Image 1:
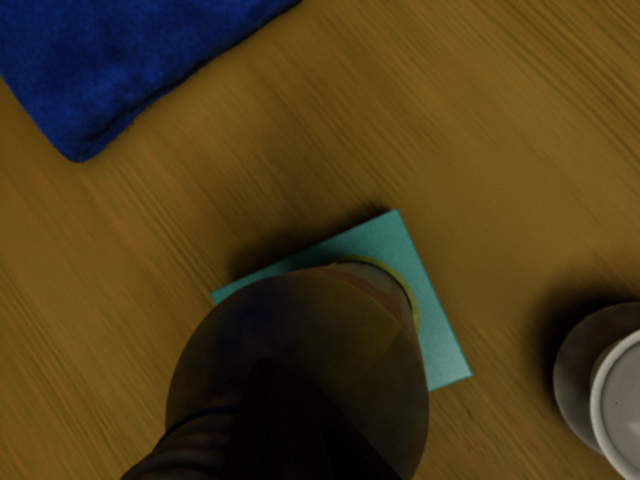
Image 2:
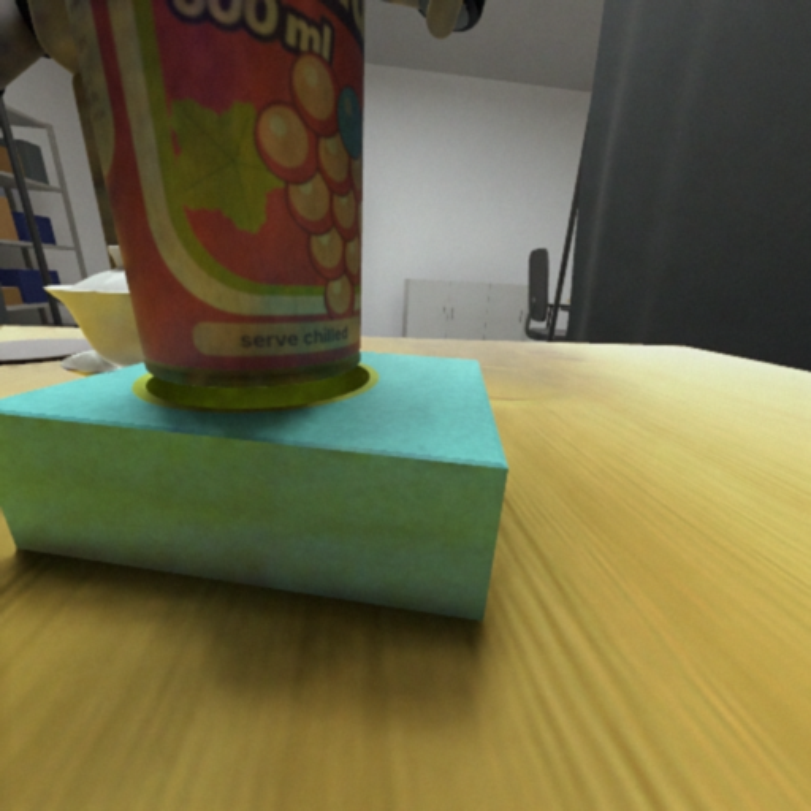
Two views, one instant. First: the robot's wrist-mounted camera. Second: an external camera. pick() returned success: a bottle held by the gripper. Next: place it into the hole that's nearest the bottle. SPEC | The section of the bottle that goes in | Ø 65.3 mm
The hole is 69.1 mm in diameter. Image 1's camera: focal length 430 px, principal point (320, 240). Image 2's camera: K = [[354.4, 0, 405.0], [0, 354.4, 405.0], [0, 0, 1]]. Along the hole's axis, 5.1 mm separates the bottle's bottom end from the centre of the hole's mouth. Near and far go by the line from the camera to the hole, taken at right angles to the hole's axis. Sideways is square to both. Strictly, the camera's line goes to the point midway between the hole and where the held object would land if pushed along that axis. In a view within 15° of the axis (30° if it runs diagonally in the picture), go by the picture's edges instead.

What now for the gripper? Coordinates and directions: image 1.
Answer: It's lined up and straight, so push it straight in.
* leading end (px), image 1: (353, 320)
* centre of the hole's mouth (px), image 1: (352, 320)
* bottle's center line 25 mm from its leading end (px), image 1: (347, 327)
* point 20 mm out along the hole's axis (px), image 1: (348, 326)
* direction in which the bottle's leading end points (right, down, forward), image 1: [0.18, 0.03, 0.98]
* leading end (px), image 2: (263, 359)
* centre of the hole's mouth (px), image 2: (268, 374)
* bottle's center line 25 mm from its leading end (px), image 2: (256, 281)
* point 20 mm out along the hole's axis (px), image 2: (264, 314)
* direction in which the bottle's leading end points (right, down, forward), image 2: [-0.05, 0.94, 0.35]
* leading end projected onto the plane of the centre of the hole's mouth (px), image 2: (264, 374)
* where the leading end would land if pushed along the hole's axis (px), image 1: (353, 318)
